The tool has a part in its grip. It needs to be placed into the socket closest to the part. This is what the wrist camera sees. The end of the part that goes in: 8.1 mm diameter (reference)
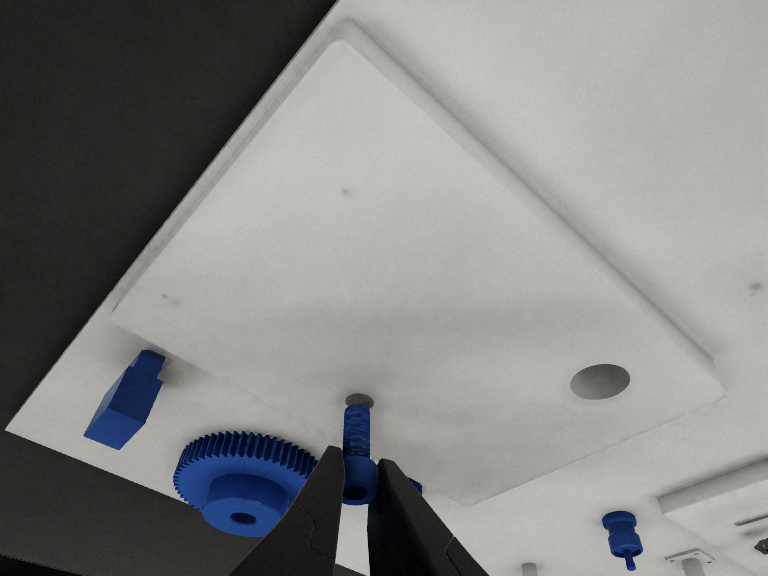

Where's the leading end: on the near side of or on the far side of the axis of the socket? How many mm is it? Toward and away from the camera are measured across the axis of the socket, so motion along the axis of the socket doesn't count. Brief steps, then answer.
Leading end at [357, 412], socket at [359, 402]
Gap along the axis ≈ 3.6 mm
Pushed straight in, it lands at [358, 402]
Its miss has a component of 0.4 px to the far side
Scale that way ≈ 1.87 px/mm
Offset = 0.4 / 1.87 = 0.2 mm
So: 0.2 mm to the far side
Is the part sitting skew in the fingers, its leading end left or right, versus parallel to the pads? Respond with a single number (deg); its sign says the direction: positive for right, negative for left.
-3
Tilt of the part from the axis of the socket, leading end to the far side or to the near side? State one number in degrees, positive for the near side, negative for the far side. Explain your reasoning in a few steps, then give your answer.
If it were straight, the part would be seen about 55° from end-on
It's seen about 50° from end-on
Its tail end leans 55 - 50 = 5° to the near side, so its leading end points to the far side
So: -5
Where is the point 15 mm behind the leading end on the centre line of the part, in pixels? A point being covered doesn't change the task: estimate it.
[356, 452]
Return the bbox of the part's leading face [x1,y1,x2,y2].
[344, 403, 370, 420]
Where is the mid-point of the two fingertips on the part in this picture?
[361, 462]
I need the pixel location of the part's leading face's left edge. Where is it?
[344, 411]
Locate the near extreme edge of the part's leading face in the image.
[358, 403]
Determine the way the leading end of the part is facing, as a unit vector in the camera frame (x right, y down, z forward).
[-0.02, -0.61, 0.79]
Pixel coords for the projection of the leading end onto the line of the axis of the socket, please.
[358, 411]
